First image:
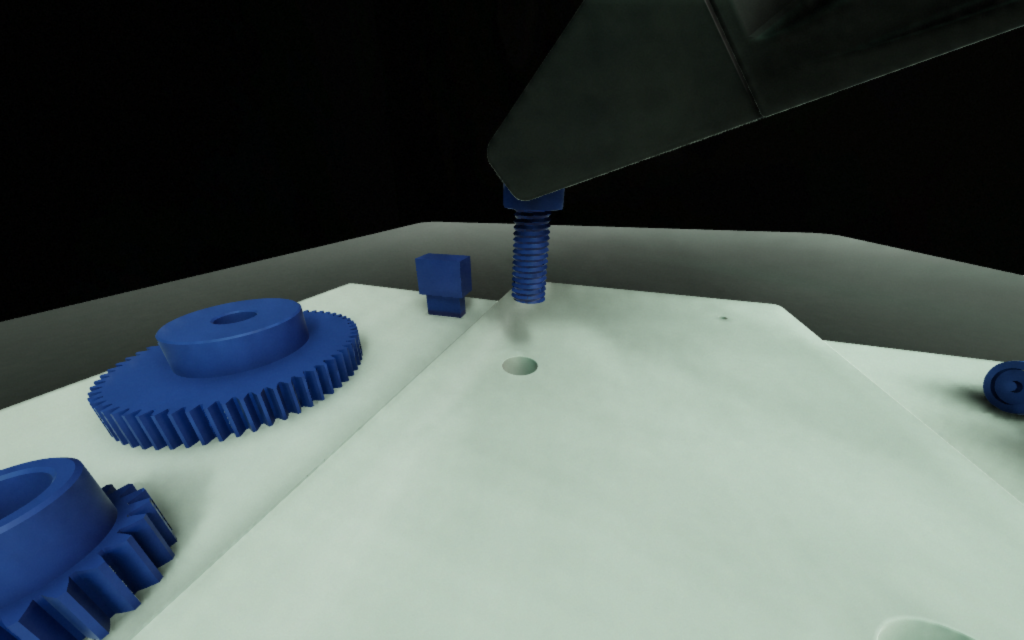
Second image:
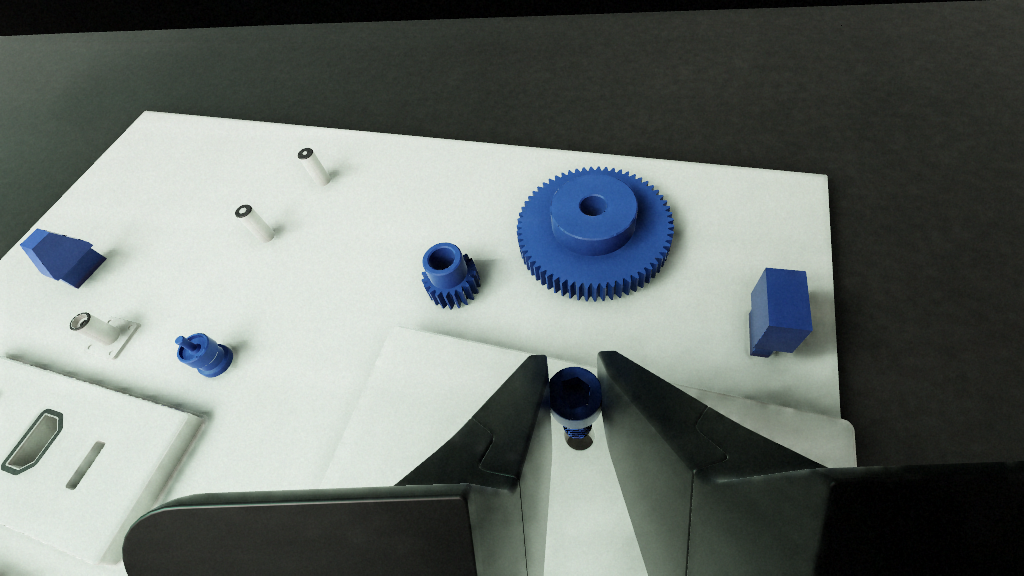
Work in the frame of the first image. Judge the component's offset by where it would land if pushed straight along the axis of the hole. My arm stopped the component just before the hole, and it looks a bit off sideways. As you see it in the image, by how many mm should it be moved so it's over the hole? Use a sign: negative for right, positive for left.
+1.7 mm

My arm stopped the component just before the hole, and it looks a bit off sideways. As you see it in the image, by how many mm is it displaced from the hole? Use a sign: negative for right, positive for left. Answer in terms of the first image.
-1.7 mm

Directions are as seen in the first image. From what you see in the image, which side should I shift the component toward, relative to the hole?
The left

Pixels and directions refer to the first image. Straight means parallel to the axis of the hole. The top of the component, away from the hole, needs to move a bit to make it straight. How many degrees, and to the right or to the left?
2° to the left

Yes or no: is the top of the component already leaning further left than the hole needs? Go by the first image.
no

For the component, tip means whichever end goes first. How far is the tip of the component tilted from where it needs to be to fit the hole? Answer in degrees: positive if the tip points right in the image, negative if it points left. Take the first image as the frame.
-2°
